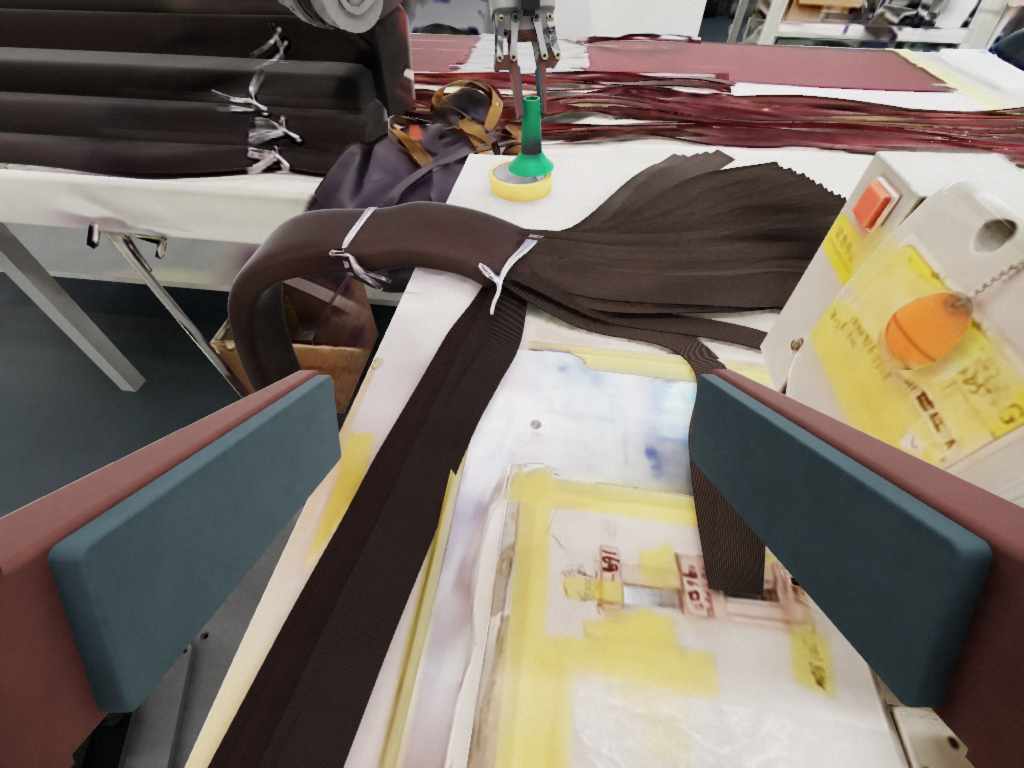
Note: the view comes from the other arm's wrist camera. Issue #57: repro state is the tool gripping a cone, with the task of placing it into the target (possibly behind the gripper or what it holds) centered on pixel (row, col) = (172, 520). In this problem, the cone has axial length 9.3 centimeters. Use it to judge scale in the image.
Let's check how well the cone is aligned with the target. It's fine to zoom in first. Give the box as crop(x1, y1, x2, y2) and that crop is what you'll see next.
crop(450, 50, 590, 190)
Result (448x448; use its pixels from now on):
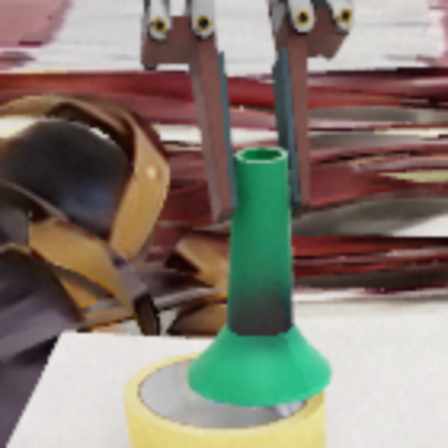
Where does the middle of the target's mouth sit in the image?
(224, 392)
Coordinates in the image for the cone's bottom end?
(259, 376)
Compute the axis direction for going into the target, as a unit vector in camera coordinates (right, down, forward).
[0.00, 0.66, 0.75]
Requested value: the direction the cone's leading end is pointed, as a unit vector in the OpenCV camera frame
[0.03, 0.69, 0.73]
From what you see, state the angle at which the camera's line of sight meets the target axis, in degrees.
66°
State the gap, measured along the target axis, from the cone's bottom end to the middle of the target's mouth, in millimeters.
4.4 mm
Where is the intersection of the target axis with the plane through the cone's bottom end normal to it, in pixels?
(224, 382)
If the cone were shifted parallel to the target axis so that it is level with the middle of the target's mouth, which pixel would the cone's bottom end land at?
(259, 385)
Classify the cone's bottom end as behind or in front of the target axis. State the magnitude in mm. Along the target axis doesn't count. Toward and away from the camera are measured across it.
Unclear from this view: somewhere between 5.0 mm behind and 20.0 mm behind. A closer look or another angle would help.
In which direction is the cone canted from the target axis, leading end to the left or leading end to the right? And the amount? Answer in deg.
Right, 2°
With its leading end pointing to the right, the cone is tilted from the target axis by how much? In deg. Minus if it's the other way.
2
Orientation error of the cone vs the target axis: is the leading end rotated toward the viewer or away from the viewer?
Toward
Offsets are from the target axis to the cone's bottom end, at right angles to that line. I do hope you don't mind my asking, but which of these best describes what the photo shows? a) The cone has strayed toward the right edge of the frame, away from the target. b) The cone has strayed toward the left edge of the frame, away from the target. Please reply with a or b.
a
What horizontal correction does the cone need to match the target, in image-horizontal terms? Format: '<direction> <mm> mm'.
left 16.6 mm
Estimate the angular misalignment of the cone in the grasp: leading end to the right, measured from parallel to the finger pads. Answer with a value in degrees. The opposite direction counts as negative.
1
